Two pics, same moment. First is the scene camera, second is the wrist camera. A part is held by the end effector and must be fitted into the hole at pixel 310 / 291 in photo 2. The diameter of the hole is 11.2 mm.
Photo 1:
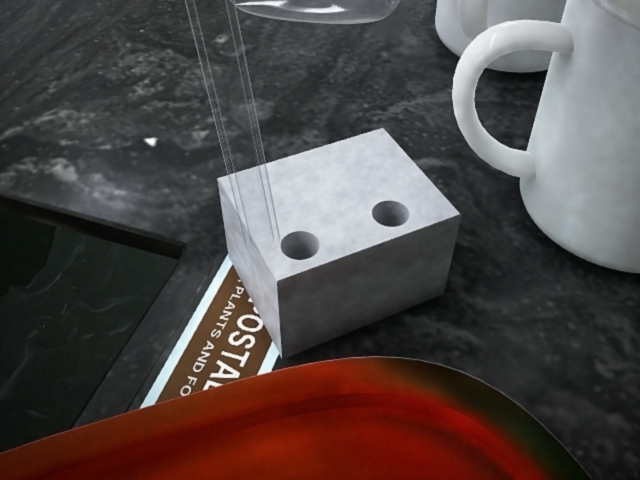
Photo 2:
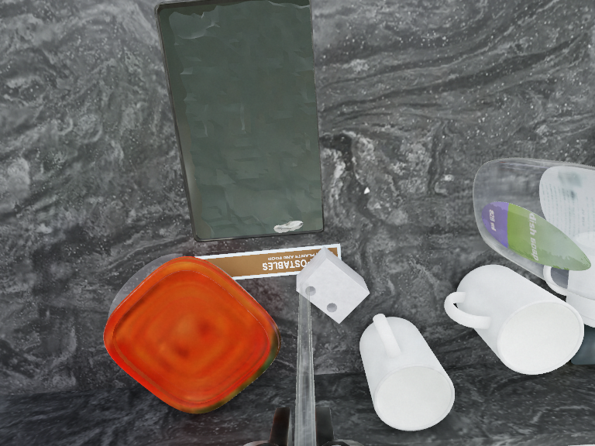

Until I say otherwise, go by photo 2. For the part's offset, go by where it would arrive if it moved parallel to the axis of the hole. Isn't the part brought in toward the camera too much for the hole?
Yes

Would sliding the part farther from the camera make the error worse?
No

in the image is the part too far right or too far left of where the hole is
too far left

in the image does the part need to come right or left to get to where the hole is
right

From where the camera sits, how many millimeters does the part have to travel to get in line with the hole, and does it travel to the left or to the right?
6.0 mm, to the right

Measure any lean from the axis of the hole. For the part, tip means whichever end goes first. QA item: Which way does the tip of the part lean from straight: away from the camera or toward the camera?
The tip leans 6° away from the camera.
